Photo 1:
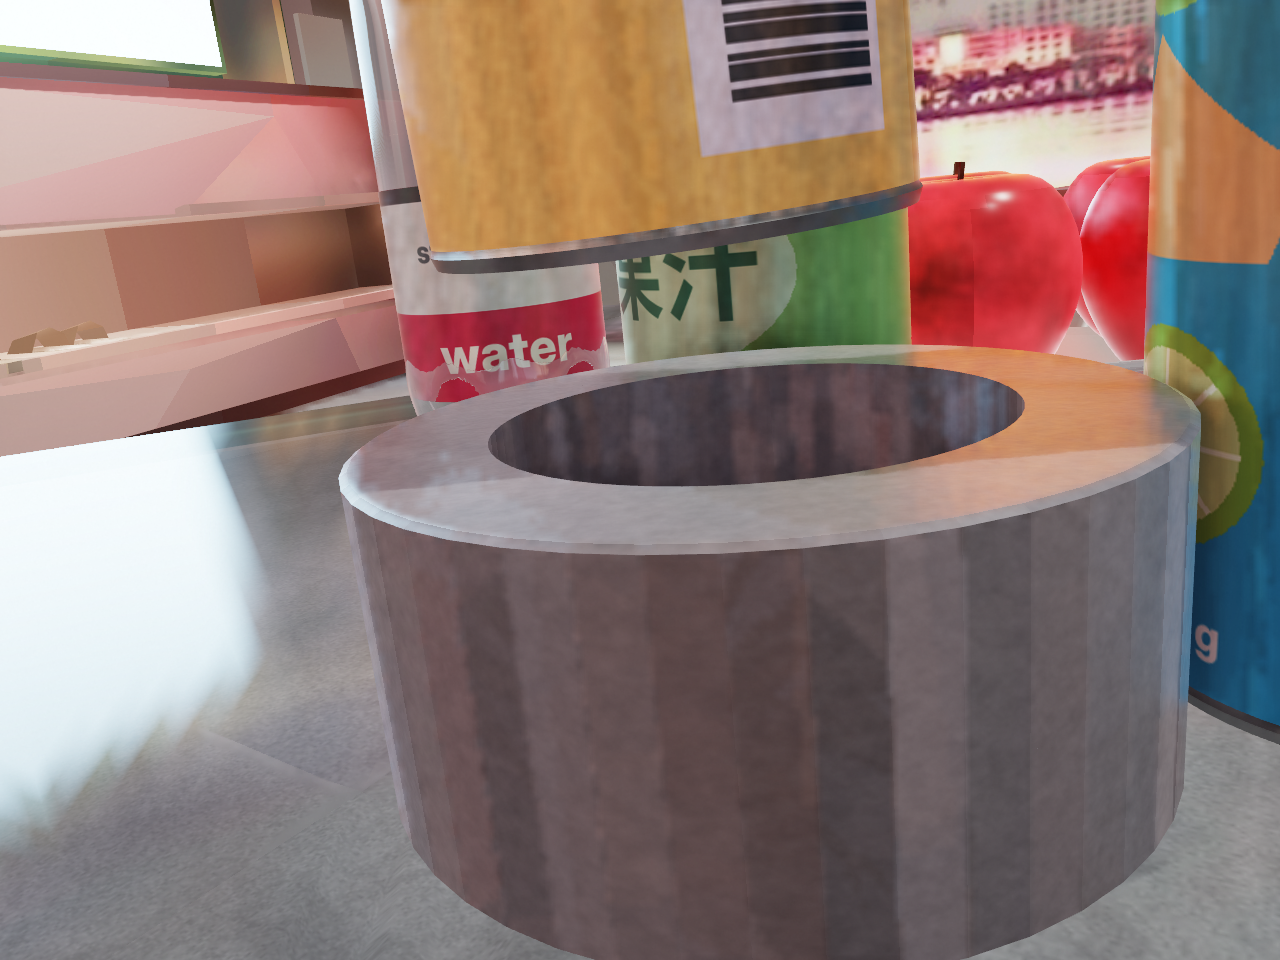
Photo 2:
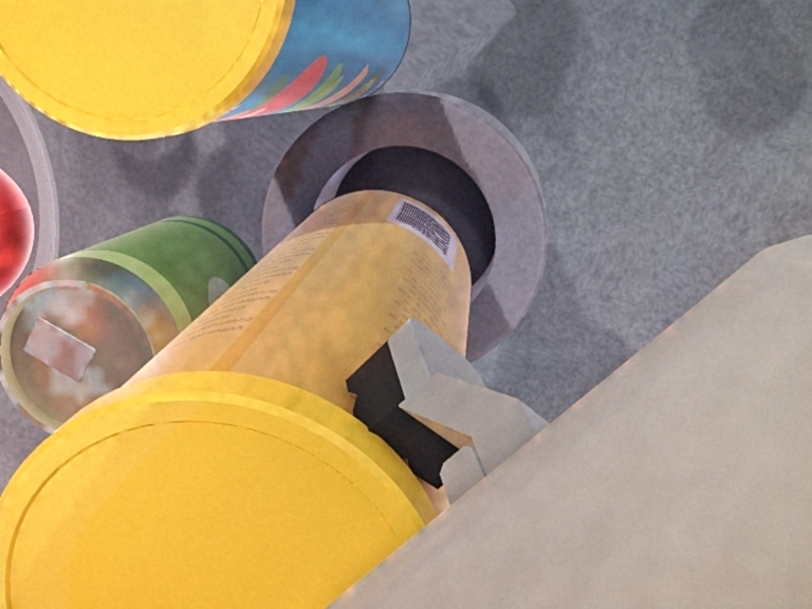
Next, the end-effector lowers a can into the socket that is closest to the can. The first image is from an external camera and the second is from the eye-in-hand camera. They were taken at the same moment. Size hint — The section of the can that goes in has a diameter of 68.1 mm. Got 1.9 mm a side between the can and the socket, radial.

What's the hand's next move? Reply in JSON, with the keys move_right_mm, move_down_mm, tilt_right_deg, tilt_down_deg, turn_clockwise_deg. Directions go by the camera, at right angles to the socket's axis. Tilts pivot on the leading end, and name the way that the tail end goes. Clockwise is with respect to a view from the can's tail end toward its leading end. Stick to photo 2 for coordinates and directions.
{"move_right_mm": 5.4, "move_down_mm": -11.1, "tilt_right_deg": -3, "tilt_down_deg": -2, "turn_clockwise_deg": 0}
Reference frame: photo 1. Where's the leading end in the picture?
(674, 231)
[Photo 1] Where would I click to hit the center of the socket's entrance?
(747, 411)
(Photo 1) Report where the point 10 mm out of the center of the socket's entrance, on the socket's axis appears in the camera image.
(742, 339)
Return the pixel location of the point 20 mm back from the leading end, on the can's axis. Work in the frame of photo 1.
(654, 82)
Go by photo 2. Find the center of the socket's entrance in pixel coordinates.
(401, 240)
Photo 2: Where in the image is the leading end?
(377, 282)
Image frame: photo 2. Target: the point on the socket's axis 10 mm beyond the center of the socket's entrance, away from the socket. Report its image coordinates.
(397, 245)
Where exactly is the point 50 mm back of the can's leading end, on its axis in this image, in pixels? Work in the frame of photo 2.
(357, 323)
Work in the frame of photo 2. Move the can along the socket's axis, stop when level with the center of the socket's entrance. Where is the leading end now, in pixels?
(387, 268)
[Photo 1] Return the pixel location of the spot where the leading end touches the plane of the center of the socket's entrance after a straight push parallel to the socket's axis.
(688, 403)
